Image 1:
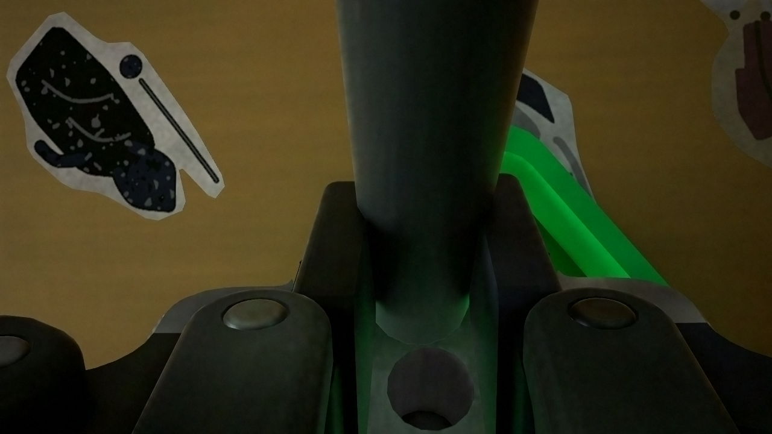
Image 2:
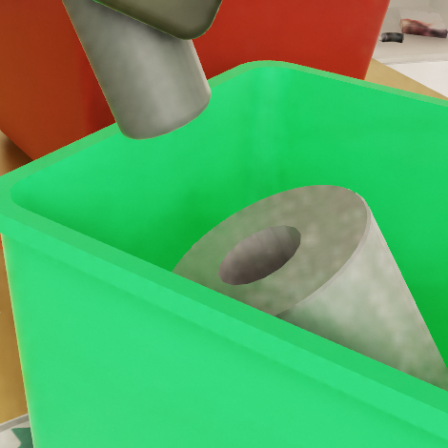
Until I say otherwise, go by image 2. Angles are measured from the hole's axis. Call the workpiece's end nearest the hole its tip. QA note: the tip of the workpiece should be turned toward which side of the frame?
Right
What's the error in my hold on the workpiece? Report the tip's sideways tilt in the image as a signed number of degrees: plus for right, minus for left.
-8.1°
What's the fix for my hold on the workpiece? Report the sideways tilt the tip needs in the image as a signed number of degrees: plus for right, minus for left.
8.1°
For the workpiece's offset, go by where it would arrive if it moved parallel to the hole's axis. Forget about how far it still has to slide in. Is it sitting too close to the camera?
Yes
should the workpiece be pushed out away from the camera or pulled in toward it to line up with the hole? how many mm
pushed out away from the camera, 3.7 mm
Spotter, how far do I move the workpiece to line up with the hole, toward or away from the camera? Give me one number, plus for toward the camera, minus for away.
-3.7 mm
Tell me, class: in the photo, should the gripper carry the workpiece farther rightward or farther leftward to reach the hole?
It should carry it farther rightward.
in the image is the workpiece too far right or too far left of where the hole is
too far left
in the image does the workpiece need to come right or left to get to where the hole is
right
